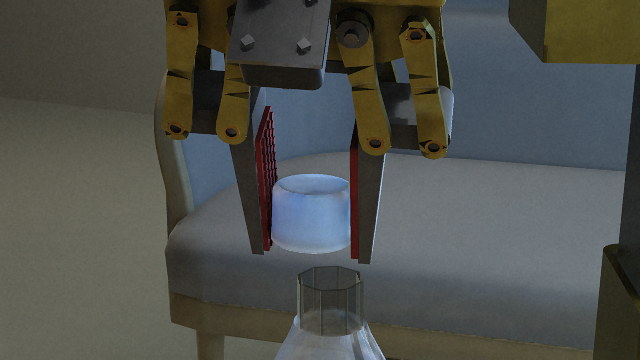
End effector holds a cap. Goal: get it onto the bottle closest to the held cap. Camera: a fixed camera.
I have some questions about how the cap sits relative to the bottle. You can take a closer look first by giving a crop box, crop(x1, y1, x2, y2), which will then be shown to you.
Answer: crop(200, 150, 390, 340)
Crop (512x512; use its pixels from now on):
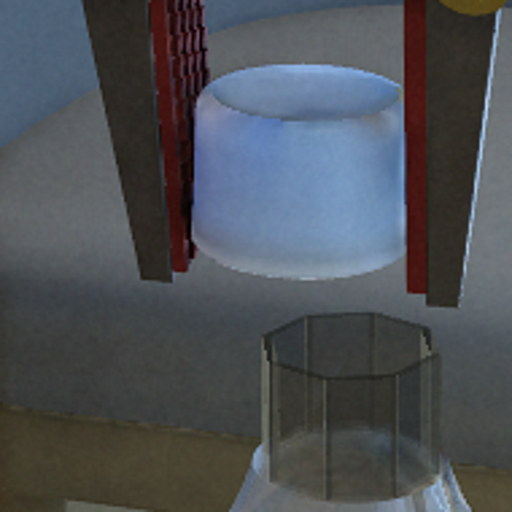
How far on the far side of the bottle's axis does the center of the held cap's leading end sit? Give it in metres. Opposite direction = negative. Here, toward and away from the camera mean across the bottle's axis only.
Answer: 0.004
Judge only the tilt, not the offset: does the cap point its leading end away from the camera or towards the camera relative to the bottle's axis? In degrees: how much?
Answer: 0 degrees
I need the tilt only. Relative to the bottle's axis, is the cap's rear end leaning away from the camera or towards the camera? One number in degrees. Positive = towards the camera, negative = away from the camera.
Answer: 0
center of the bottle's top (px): [350, 344]
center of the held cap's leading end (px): [302, 241]
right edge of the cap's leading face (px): [413, 244]
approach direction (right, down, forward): [-0.01, 0.95, 0.30]
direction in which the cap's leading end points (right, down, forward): [-0.02, 0.95, 0.30]
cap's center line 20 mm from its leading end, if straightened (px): [303, 109]
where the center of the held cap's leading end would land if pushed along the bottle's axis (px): [302, 334]
